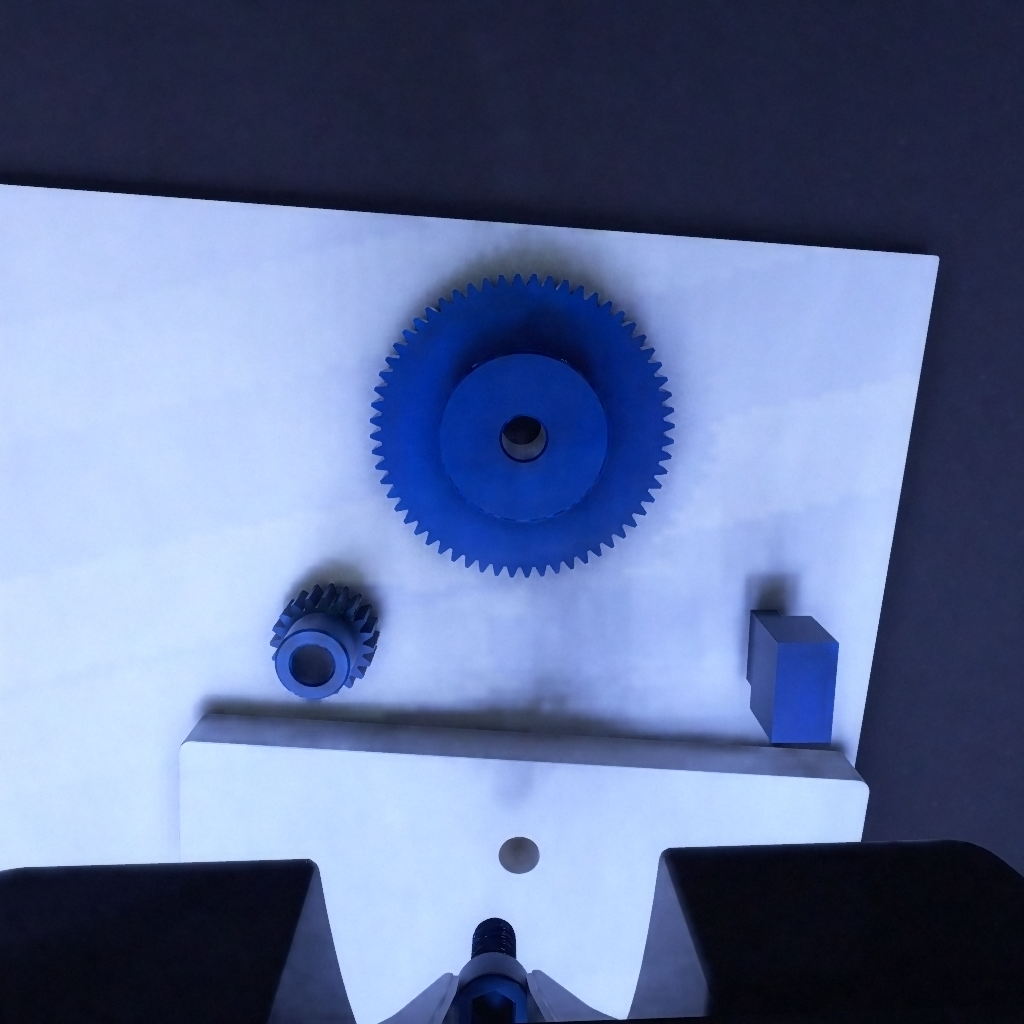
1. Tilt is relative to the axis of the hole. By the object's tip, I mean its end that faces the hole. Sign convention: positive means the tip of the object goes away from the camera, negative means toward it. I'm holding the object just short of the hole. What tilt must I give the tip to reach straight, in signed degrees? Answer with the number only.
-15

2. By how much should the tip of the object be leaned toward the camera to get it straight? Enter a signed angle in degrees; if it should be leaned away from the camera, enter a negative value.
15°

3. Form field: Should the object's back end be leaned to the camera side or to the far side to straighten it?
The back end should be leaned 15° to the far side.

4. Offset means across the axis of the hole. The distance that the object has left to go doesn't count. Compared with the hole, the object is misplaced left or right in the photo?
Left

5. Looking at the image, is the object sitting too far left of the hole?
Yes

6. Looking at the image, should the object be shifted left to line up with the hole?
No

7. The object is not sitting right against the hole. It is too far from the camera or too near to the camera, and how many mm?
Too near to the camera, by 3.3 mm.

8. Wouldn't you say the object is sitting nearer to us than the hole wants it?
Yes
